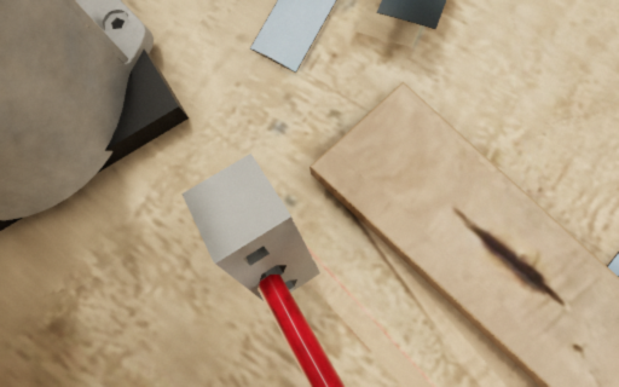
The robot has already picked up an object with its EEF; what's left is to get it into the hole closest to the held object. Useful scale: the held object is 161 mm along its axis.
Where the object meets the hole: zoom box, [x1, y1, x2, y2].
[200, 230, 340, 370]
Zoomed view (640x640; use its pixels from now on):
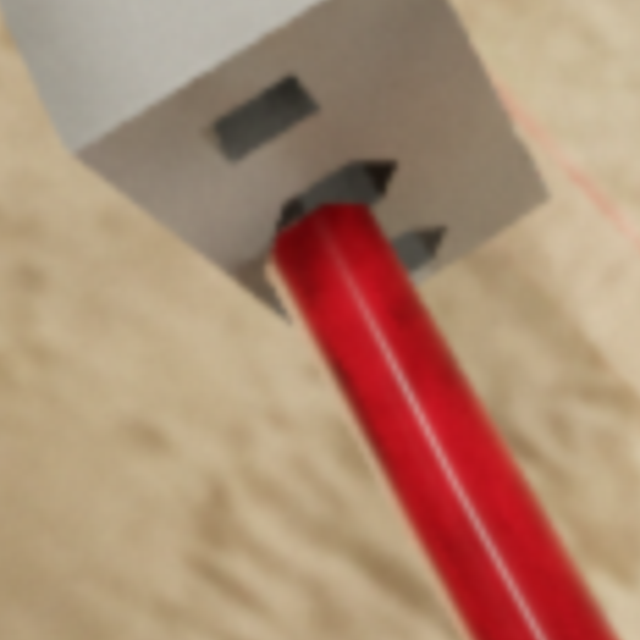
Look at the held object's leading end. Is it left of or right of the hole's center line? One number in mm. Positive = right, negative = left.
-2.7
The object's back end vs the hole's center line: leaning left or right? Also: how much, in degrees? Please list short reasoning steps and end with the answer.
Leading end at (311, 227)
30 mm back along its center line: (497, 565)
If it were straight, that would be at (494, 567)
The difference has a component of 3.6 px right
At about 14.0 px/mm, that's 3.6 / 14.0 = 0.3 mm
Its back end leans asin(0.3 / 30) = 1° that way, so its leading end points left
Final answer: Right, 1°
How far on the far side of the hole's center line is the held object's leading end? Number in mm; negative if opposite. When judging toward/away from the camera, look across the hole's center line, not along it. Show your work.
Leading end at (311, 227), hole at (335, 200)
Gap along the axis ≈ 0.4 mm
Pushed straight in, it lands at (309, 224)
Its miss has a component of 7.1 px away from the camera
Scale that way ≈ 4.58 px/mm
Offset = 7.1 / 4.58 = 1.6 mm
Final answer: 1.6
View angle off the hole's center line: 68°
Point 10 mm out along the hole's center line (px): (393, 304)
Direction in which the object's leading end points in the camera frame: [-0.51, -0.71, 0.48]
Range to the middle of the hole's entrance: 13.9 cm
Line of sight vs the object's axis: 69°
